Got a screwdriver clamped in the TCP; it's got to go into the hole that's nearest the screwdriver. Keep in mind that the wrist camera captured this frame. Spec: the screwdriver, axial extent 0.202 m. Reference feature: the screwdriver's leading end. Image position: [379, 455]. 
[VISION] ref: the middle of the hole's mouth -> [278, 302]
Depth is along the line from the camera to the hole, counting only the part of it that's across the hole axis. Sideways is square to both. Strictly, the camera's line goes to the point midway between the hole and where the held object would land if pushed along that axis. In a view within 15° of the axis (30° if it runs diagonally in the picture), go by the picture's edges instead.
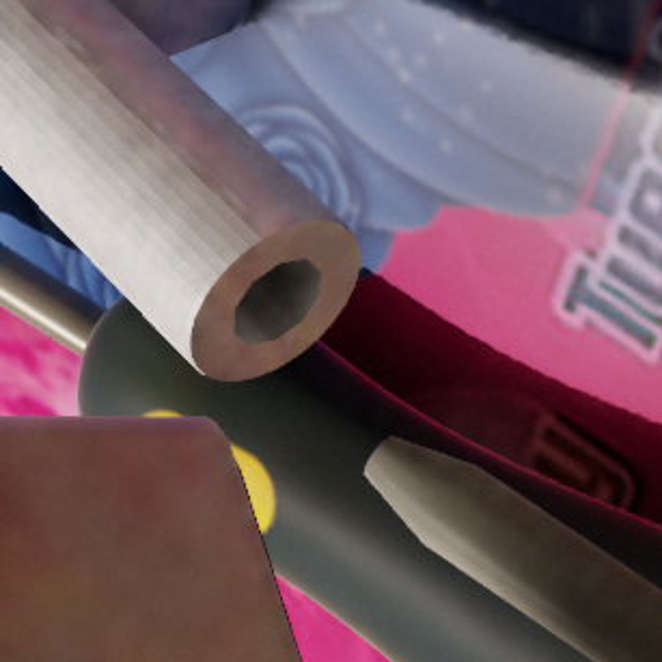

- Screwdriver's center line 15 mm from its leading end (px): [562, 581]
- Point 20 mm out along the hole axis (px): [431, 453]
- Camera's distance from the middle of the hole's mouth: 16.2 cm
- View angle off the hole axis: 56 degrees
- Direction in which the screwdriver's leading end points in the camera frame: [-0.83, -0.53, 0.15]
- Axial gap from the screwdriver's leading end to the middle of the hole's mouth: 28.0 mm
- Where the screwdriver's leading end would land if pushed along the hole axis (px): [138, 213]
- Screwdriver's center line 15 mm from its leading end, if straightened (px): [525, 603]
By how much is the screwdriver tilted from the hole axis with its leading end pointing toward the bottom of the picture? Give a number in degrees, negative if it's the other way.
10
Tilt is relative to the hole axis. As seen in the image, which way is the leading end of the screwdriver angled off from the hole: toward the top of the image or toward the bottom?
bottom
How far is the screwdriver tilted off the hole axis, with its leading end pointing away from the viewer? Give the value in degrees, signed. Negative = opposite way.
-12
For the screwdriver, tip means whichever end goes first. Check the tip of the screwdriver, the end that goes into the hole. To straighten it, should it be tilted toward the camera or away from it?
Away from it
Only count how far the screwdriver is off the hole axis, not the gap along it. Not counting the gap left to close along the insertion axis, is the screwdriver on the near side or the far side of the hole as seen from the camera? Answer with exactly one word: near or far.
near
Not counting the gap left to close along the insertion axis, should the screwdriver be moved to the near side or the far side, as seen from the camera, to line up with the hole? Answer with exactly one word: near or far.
far
